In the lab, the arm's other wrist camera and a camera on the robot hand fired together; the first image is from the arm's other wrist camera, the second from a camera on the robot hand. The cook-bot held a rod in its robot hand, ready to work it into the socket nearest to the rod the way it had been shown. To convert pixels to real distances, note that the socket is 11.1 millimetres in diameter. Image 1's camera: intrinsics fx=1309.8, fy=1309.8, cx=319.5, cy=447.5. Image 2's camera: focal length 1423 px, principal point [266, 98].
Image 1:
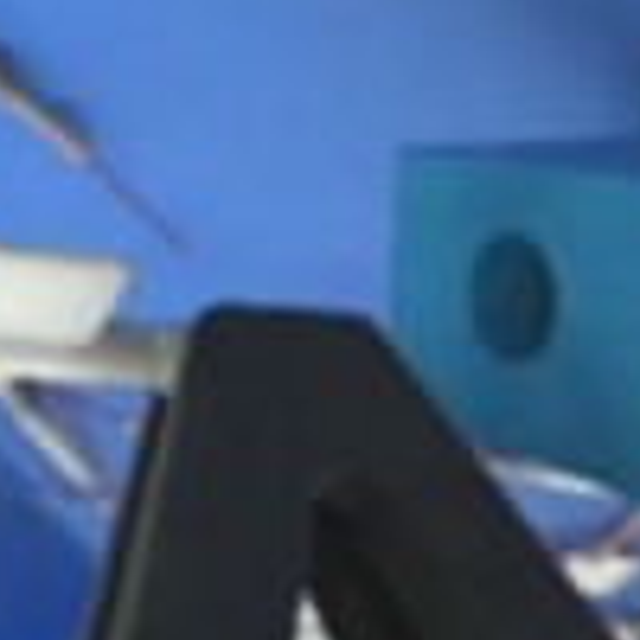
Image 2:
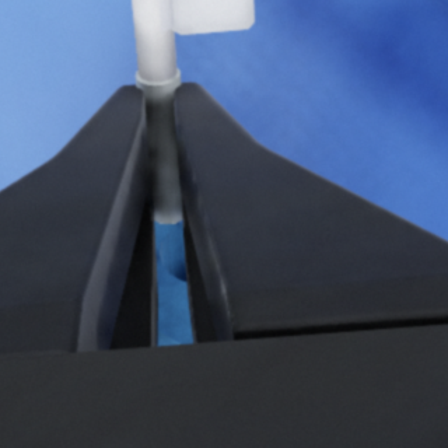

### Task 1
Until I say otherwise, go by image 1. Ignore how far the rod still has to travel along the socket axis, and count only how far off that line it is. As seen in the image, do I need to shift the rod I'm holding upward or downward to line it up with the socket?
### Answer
upward
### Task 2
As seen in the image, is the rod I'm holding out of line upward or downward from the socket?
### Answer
downward
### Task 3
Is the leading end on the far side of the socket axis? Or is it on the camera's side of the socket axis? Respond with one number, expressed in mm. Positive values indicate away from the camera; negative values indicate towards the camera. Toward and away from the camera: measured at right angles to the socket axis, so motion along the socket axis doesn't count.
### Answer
2
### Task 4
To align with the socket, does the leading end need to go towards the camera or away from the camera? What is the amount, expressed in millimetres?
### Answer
towards, 2 mm
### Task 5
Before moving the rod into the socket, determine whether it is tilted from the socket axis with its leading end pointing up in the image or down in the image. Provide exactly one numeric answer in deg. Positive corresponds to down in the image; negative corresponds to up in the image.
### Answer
12
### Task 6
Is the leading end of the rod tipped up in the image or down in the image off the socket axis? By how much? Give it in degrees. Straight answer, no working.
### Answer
down, 12°
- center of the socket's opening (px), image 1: [511, 297]
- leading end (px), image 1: [390, 373]
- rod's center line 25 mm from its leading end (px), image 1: [87, 348]
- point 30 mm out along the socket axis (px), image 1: [193, 336]
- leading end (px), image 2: [169, 213]
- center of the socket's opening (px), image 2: [202, 250]
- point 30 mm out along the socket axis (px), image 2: [193, 86]
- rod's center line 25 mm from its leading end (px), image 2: [155, 36]
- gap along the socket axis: 12 mm
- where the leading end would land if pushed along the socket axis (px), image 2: [173, 273]
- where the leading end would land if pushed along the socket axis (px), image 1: [501, 355]
